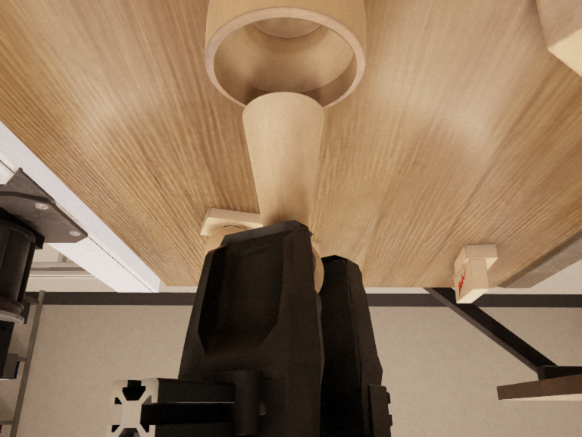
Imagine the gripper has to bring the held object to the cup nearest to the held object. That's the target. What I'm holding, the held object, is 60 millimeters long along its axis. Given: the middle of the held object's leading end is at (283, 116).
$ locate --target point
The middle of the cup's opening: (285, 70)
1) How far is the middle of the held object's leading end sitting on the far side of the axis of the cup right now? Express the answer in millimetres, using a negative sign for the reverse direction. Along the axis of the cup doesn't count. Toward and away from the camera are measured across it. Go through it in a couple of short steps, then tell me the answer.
Leading end at (283, 116), cup at (285, 70)
Gap along the axis ≈ 10.7 mm
Pushed straight in, it lands at (284, 88)
Its miss has a component of 17.1 px further from the camera
Scale that way ≈ 2.09 px/mm
Offset = 17.1 / 2.09 = 8.2 mm
So: 8.2
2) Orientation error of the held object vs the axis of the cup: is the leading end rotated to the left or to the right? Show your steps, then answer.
Leading end at (283, 116)
30 mm back along its center line: (284, 206)
If it were straight, that would be at (281, 207)
The difference has a component of 2.9 px to the right
At about 3.55 px/mm, that's 2.9 / 3.55 = 0.8 mm
Its back end leans asin(0.8 / 30) = 2° that way, so its leading end points to the left
So: Left
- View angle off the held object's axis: 55°
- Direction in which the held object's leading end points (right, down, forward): [-0.02, -0.92, 0.39]
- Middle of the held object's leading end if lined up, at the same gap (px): (284, 100)
